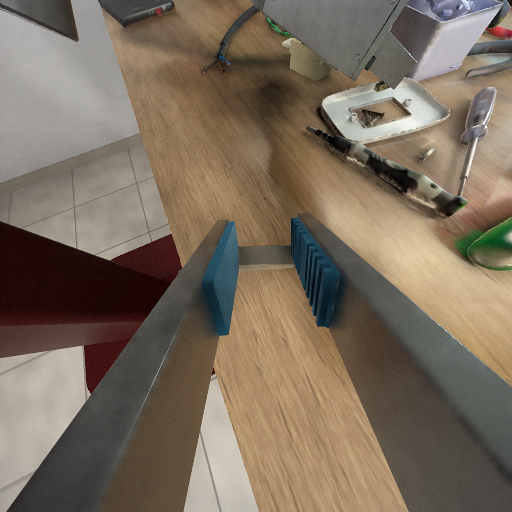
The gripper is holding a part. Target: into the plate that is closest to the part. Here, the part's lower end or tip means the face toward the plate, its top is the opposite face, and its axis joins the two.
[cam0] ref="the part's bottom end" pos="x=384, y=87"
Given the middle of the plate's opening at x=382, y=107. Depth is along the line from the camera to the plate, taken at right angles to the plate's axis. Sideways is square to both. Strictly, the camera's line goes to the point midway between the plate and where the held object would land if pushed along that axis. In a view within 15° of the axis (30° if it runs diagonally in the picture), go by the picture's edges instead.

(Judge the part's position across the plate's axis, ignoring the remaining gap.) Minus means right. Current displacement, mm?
8.3 mm
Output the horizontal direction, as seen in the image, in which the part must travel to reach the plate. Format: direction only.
right
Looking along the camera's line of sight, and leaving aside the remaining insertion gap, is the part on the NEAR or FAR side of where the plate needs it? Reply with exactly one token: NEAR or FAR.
FAR
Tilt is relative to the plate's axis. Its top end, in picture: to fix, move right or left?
right
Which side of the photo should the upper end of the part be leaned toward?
The right.
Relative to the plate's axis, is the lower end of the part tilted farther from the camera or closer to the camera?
Farther
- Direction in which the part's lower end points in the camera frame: [0.22, 0.33, 0.92]
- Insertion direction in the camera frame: [0.06, 0.35, 0.94]
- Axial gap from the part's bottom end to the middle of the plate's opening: 9.1 mm
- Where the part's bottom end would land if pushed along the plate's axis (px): x=379, y=97
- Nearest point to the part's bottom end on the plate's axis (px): x=387, y=97
